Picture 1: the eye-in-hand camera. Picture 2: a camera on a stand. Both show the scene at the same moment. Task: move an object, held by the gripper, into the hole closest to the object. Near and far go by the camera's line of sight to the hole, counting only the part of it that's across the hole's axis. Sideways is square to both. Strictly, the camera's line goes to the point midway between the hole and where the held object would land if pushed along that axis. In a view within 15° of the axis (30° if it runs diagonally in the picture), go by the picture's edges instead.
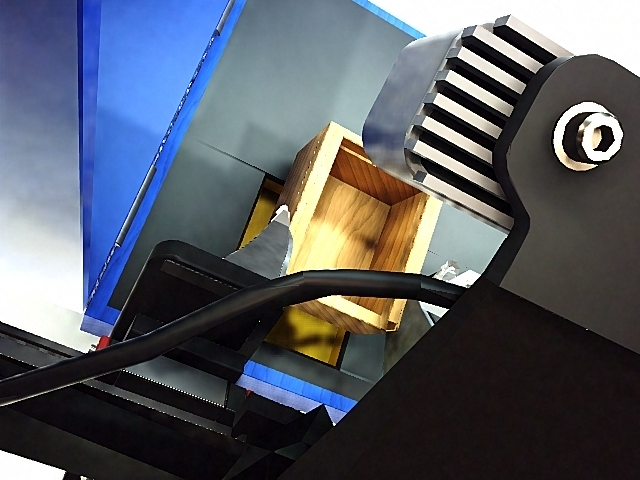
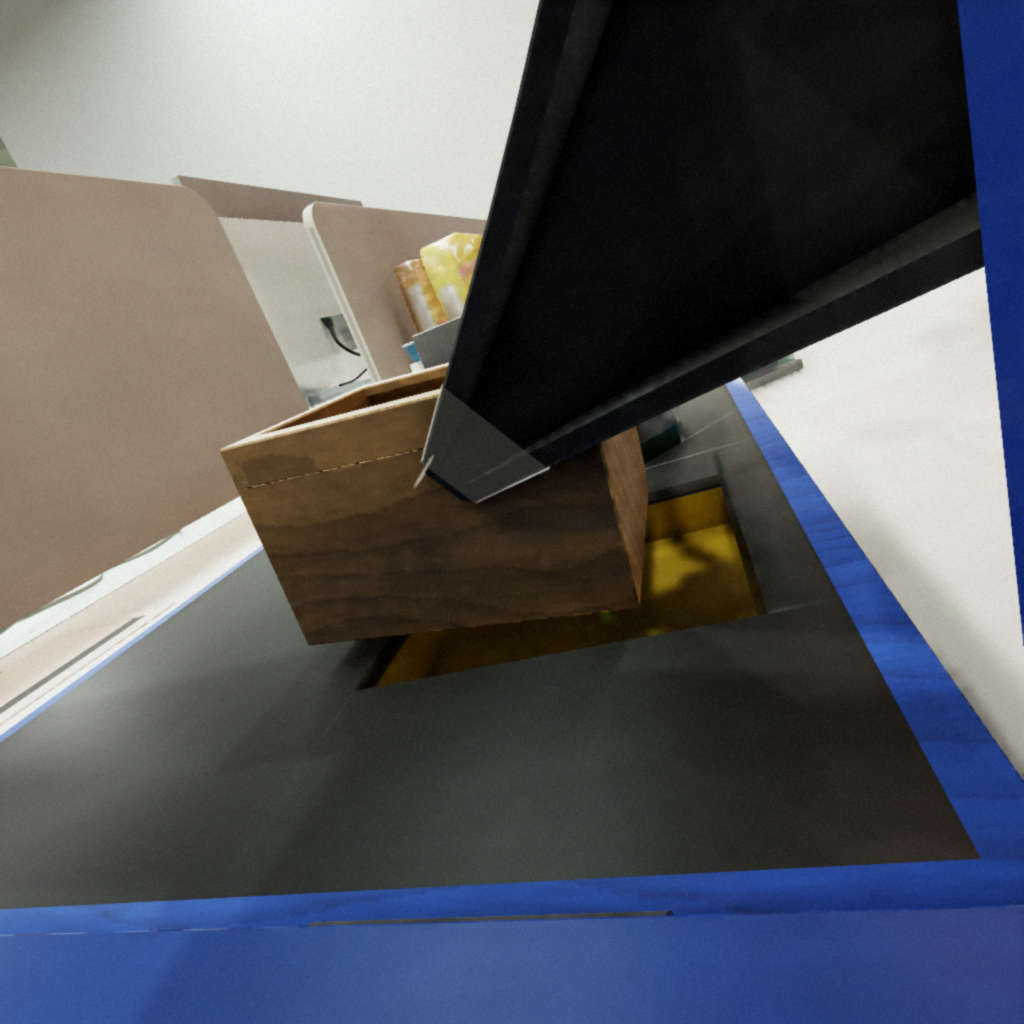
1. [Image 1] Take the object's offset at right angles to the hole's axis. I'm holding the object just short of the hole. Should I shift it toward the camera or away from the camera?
I should shift it toward the camera.
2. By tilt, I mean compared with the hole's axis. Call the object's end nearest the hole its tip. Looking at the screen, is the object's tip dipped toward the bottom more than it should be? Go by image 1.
No
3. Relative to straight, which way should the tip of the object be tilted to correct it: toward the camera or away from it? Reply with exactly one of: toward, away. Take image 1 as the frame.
toward
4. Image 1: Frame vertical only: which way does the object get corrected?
Toward the bottom
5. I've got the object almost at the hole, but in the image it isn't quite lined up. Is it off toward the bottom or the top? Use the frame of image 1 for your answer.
top
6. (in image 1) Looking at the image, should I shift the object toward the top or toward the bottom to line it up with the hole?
Shift it toward the bottom of the image.
